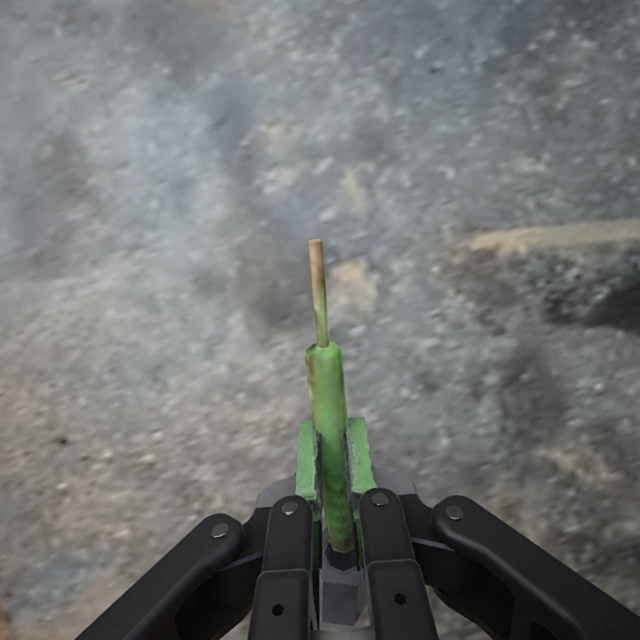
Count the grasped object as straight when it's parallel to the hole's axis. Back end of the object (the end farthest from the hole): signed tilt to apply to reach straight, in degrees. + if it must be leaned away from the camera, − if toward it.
-10°

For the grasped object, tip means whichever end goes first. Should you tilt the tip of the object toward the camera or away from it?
away

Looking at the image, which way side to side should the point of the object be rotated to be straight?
Left

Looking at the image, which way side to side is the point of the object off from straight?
Right

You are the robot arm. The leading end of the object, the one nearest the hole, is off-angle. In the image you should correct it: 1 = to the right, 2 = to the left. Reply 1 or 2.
2

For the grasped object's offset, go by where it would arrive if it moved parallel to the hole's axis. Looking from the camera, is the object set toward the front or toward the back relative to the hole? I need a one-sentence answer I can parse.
It is set toward the back.

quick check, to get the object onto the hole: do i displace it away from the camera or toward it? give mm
toward the camera, 3.2 mm
